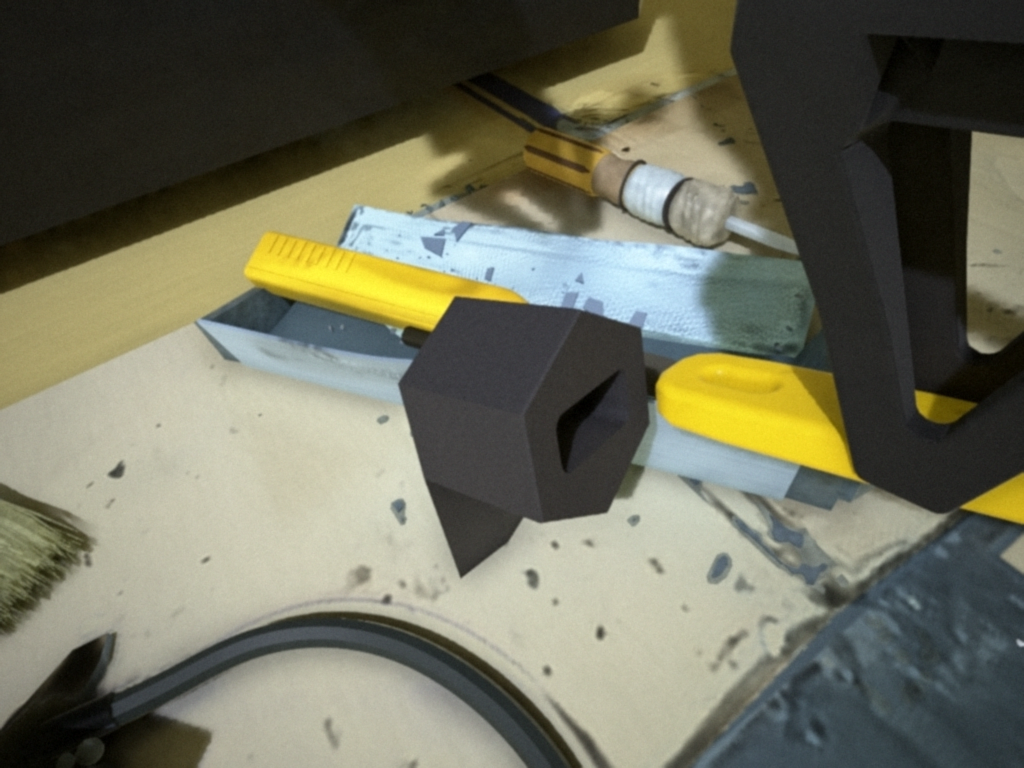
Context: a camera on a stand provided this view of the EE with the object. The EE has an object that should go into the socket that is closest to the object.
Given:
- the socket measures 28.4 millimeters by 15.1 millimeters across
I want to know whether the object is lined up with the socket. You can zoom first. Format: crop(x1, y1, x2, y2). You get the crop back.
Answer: crop(490, 140, 1000, 650)
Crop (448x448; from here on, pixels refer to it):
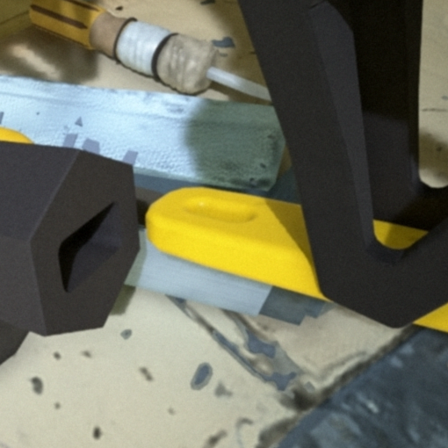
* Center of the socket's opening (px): [92, 245]
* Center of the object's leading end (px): [158, 212]
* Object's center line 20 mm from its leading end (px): [228, 229]
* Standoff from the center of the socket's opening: 9 mm
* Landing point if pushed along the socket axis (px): [127, 207]
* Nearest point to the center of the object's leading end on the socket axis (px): [124, 253]
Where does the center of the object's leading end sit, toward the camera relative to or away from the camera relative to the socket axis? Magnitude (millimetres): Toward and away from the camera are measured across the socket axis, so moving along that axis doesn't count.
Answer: Away, 14 mm
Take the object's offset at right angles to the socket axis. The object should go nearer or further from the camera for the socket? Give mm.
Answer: Nearer, 14 mm.
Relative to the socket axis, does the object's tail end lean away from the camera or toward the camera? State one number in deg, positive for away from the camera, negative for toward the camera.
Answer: -5.4
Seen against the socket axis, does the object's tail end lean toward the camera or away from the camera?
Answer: Toward
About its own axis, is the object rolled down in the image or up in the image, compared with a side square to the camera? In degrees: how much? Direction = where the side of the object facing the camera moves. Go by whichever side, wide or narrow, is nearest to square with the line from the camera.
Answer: Down, 31.6 deg
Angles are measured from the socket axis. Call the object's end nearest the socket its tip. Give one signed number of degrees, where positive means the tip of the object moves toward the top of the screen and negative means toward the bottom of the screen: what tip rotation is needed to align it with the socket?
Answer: -3.5
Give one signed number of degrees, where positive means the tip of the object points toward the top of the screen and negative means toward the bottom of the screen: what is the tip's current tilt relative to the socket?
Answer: 3.5
